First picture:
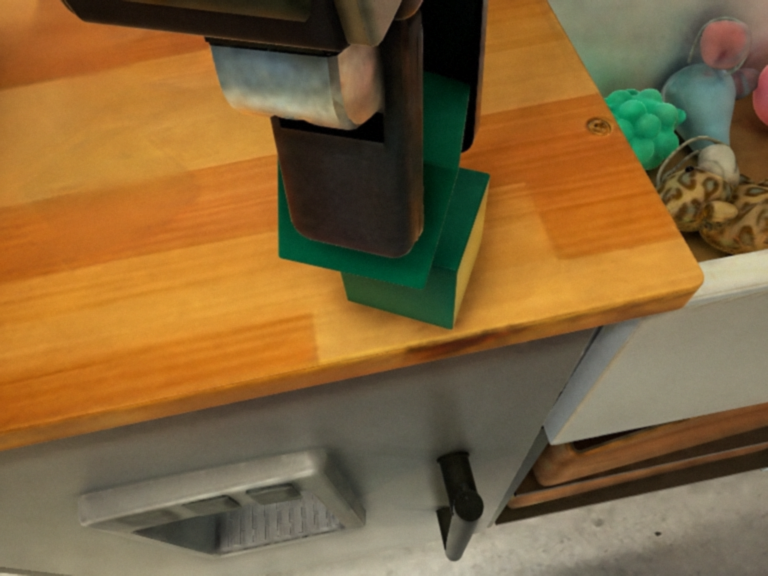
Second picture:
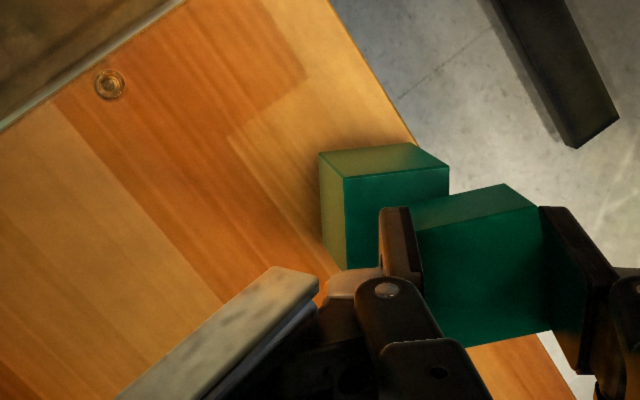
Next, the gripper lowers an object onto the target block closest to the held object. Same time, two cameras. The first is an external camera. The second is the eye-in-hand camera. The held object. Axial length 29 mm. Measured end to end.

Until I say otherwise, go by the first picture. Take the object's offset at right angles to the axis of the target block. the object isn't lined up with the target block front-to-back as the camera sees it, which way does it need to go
back, away from the camera
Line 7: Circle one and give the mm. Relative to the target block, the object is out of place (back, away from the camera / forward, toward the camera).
Forward, toward the camera, 10.6 mm
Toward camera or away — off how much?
10.6 mm toward the camera.
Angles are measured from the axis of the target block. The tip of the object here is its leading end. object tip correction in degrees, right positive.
12.5
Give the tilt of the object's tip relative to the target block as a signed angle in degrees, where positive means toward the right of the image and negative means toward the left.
-12.5°
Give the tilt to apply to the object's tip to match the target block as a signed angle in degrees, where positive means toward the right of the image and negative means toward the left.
+12.5°
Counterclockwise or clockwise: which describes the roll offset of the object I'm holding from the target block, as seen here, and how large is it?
Counterclockwise, 9.4°.
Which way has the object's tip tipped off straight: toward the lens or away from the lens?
Toward the lens, by 10.1°.
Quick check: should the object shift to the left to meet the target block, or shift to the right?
It should shift to the right.
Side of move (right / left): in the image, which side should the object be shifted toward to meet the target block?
Right
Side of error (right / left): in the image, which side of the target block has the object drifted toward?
Left
